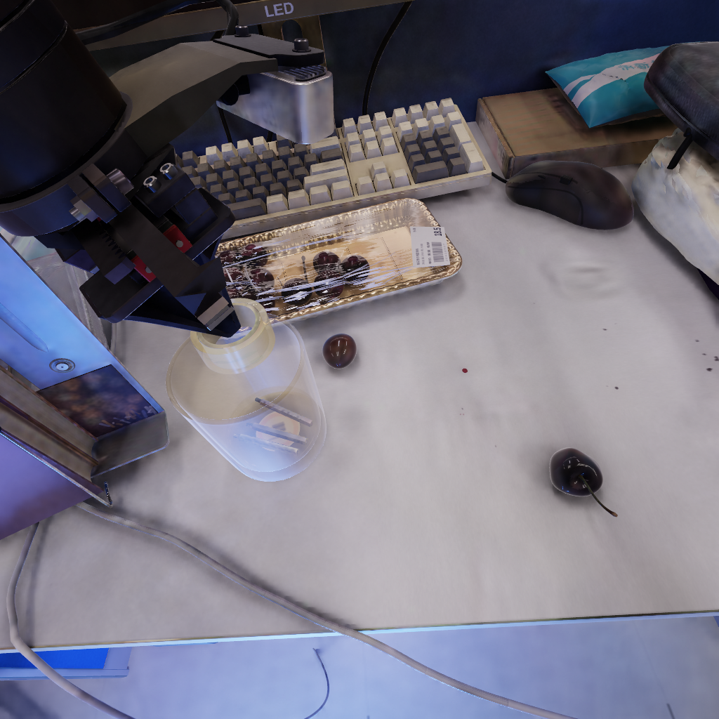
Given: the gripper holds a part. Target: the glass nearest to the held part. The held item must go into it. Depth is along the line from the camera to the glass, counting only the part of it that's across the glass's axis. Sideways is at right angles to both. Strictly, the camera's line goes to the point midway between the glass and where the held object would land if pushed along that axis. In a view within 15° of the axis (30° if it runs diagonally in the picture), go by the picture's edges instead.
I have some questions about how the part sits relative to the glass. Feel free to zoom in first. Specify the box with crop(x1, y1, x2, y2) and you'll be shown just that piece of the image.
crop(120, 240, 380, 500)
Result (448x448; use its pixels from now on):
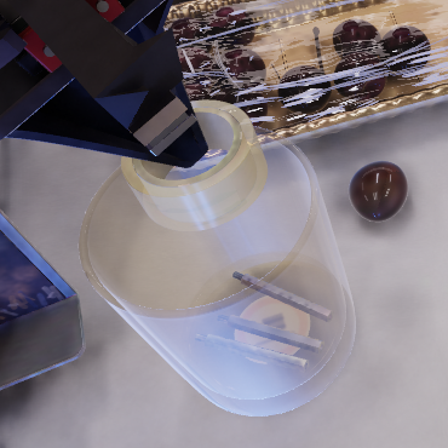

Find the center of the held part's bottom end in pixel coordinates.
[205, 181]

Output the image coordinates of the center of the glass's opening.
[199, 209]

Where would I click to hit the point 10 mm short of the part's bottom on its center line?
[195, 160]

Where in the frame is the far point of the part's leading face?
[184, 144]

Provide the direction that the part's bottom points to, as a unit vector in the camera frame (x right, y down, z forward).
[0.09, 0.63, 0.77]

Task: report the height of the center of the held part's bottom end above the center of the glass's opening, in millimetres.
4

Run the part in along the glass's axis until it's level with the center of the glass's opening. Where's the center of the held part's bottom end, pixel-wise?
[210, 190]

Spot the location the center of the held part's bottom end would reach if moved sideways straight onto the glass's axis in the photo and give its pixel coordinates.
[195, 200]

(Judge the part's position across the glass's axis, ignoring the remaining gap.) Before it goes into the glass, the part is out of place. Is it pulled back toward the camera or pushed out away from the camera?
Pushed out

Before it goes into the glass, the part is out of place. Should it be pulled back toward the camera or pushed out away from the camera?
Pulled back

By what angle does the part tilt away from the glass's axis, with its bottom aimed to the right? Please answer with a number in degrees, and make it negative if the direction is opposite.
-1

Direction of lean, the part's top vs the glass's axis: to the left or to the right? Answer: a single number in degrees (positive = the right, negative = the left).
1

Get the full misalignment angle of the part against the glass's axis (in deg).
1
